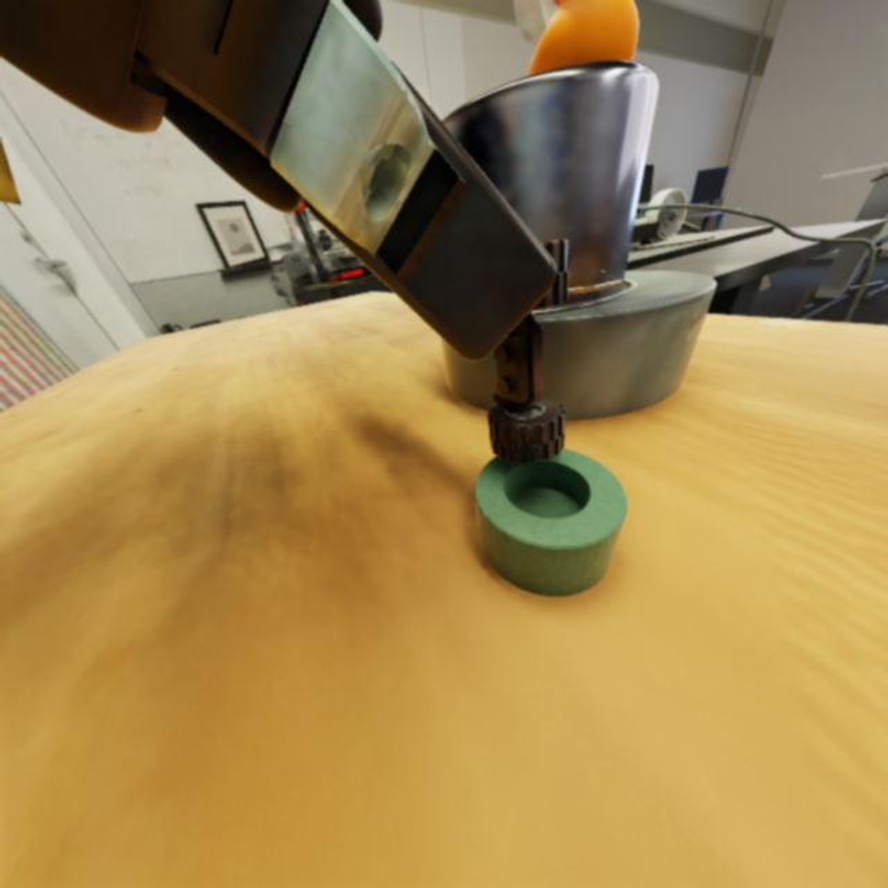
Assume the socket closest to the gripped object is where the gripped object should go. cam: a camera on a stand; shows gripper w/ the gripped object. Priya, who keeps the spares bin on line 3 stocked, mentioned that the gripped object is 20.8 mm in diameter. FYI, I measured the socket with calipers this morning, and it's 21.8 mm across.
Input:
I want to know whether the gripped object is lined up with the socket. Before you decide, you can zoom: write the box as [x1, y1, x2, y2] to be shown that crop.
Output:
[400, 270, 690, 560]
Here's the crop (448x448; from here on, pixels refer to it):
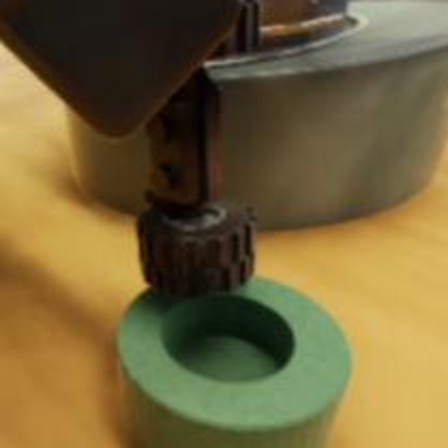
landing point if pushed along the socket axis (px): (195, 288)
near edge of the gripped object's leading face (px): (192, 301)
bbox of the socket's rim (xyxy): [159, 293, 295, 382]
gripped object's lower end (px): (195, 270)
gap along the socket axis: 4.4 mm
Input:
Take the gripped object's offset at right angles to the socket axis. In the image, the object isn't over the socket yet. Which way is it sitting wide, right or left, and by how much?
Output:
Left, 5.5 mm
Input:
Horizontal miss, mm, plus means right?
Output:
-5.5 mm
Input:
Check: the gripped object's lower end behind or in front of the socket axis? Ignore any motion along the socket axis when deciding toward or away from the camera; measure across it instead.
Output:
behind
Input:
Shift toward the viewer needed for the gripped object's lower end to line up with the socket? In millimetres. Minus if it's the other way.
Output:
+12.1
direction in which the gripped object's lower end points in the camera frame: [0.18, 0.86, 0.48]
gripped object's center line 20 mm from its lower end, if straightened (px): (198, 171)
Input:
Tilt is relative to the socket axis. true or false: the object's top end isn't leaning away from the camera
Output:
false
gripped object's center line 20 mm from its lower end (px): (190, 169)
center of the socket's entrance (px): (224, 333)
